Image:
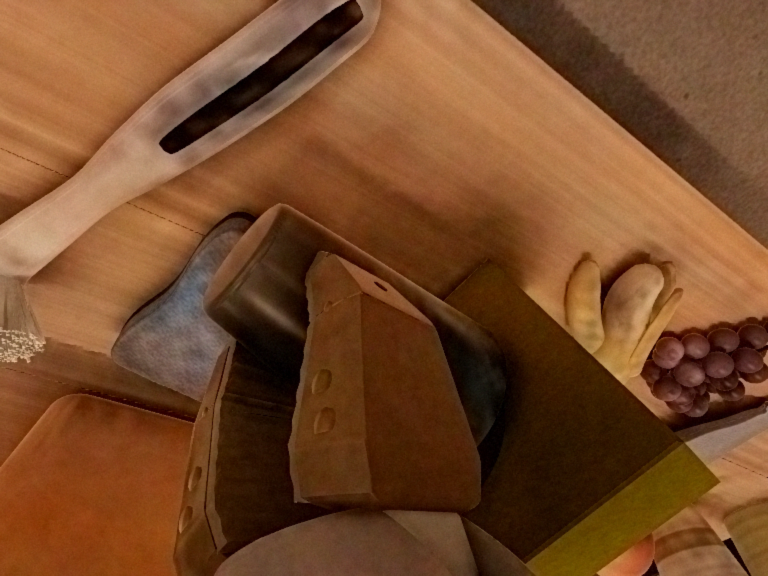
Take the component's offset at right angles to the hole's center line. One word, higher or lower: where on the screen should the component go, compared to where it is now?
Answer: lower
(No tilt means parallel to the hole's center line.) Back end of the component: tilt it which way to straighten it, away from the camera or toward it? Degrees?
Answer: Toward the camera, 5°
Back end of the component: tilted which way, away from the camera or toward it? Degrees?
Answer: Away from the camera, 5°
